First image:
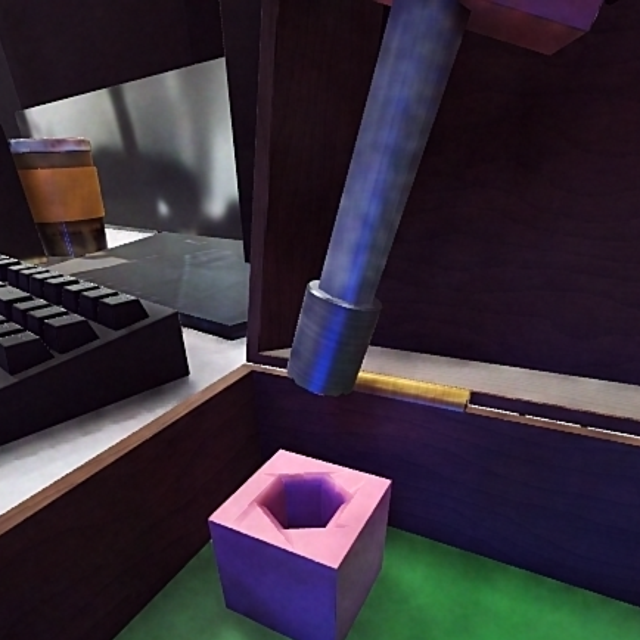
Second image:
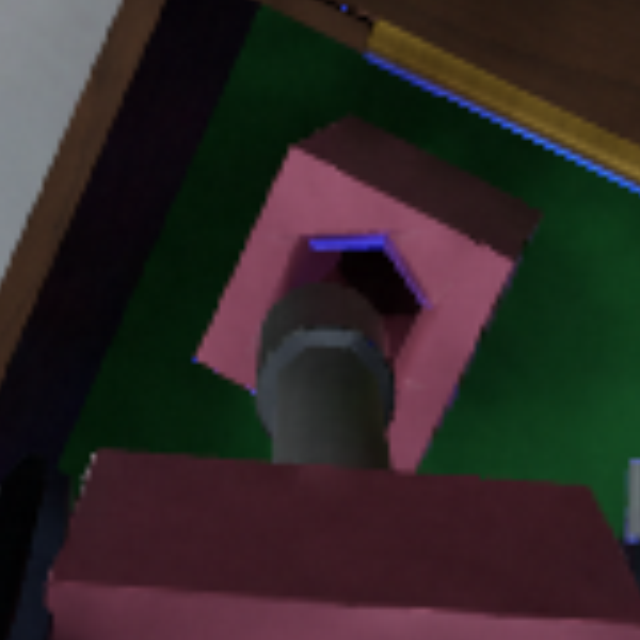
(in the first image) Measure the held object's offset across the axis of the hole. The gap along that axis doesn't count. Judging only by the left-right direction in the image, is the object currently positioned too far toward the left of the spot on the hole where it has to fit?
No

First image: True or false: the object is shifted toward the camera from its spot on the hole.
False

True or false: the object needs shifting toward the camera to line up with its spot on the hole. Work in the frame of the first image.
True

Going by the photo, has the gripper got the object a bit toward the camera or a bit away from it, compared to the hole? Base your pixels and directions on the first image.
A bit away from the camera, 3.1 mm.

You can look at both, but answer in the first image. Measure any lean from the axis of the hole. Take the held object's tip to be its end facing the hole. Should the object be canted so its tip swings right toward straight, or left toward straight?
Right
